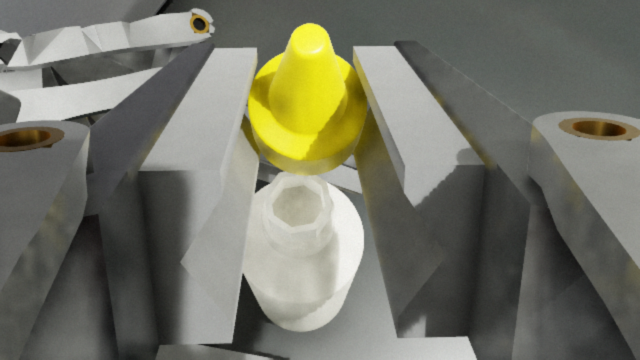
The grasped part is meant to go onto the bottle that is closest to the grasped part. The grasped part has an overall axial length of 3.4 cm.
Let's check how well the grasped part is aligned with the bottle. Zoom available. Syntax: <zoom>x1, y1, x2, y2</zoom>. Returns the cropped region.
<zoom>180, 0, 510, 330</zoom>
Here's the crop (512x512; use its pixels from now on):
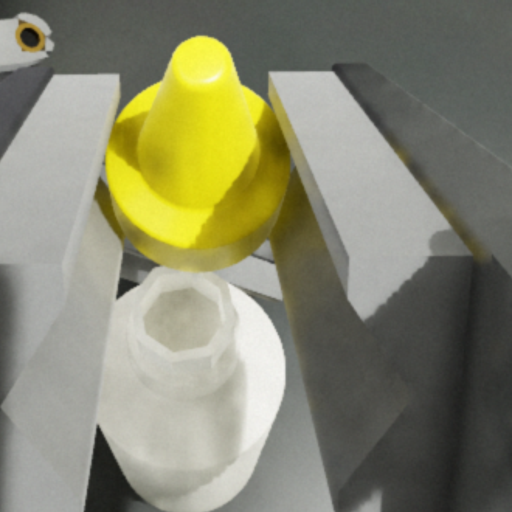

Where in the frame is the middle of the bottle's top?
(182, 310)

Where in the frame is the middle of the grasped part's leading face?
(197, 192)

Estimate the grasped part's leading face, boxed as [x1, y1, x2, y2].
[112, 114, 281, 274]

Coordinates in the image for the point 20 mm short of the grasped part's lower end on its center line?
(199, 125)

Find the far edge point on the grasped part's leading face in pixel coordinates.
(196, 113)

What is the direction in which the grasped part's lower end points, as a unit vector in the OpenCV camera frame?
[-0.03, 0.25, 0.97]

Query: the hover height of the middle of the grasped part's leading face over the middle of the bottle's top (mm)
29.7

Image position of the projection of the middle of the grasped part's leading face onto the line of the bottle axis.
(180, 239)

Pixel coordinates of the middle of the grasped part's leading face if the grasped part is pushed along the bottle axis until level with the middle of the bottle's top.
(196, 271)

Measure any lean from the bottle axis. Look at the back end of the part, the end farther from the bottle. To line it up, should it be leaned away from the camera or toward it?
Away

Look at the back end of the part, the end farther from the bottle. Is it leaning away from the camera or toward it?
Toward it

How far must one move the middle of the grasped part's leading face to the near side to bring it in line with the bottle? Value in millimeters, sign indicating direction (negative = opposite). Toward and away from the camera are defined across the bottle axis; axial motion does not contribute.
5.9

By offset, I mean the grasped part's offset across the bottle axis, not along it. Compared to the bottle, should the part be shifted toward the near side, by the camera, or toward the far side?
Toward the near side, 5.9 mm.

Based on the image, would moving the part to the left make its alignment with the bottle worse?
No

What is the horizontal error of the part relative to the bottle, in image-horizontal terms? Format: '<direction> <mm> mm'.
right 2.0 mm
